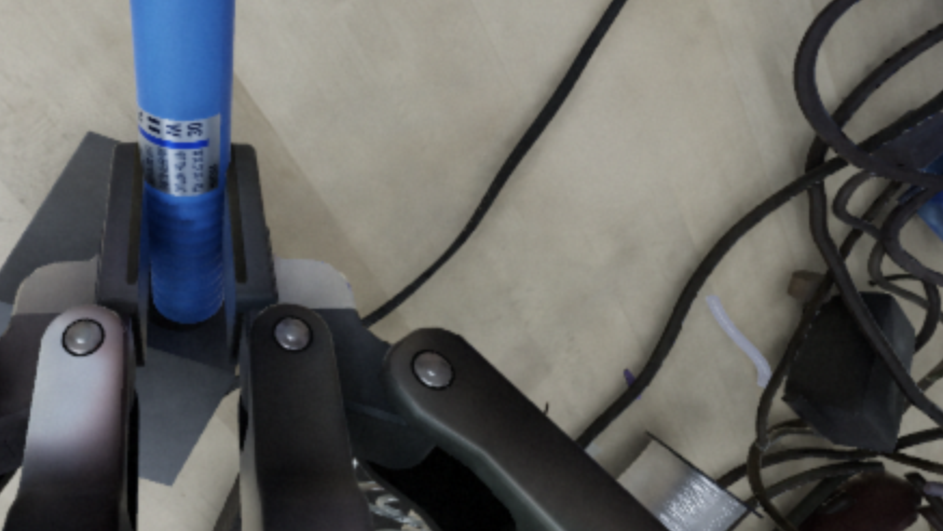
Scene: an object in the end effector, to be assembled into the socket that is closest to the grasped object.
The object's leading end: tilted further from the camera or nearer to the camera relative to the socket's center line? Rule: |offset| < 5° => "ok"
Further

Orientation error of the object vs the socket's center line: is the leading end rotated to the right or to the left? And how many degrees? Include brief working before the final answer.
Leading end at (188, 295)
50 mm back along its center line: (184, 110)
If it were straight, that would be at (266, 116)
The difference has a component of 76.5 px to the left
At about 5.56 px/mm, that's 76.5 / 5.56 = 13.8 mm
Its rear end leans asin(13.8 / 50) = 16° that way, so its leading end points to the right
=> Right, 16°

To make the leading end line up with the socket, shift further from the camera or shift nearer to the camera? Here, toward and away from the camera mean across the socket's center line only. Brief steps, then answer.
Leading end at (188, 295), socket at (173, 294)
Gap along the axis ≈ 3.1 mm
Pushed straight in, it lands at (184, 303)
Its miss has a component of 4.4 px nearer to the camera
Scale that way ≈ 3.09 px/mm
Offset = 4.4 / 3.09 = 1.4 mm
=> Further

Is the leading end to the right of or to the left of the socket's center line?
Right
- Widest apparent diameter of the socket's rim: 91 px
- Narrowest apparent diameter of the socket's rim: 67 px
